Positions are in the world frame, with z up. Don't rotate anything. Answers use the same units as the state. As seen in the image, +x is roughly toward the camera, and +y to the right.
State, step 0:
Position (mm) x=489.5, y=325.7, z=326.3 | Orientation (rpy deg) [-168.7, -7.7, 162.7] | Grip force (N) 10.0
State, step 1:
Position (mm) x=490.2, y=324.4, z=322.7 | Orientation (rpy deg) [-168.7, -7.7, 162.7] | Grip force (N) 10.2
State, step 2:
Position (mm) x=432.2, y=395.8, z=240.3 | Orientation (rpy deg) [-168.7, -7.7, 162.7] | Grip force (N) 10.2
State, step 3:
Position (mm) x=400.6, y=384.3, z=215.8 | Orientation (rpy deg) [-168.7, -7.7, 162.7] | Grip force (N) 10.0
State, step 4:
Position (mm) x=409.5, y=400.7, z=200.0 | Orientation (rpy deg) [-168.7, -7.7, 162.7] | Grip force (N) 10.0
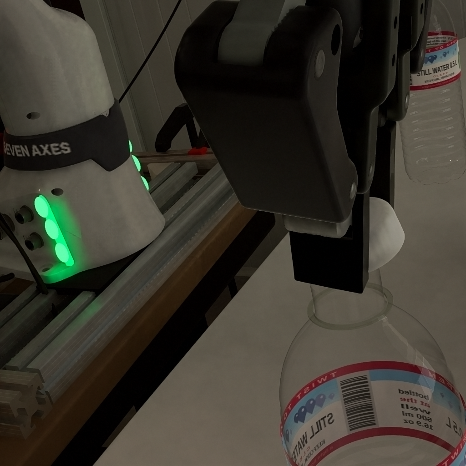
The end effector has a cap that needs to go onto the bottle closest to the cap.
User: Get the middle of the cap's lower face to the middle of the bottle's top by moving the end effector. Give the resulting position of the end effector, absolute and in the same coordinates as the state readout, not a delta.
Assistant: x=413.9, y=394.3, z=194.0

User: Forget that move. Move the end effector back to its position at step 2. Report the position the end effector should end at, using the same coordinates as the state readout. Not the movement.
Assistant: x=432.2, y=395.8, z=240.3
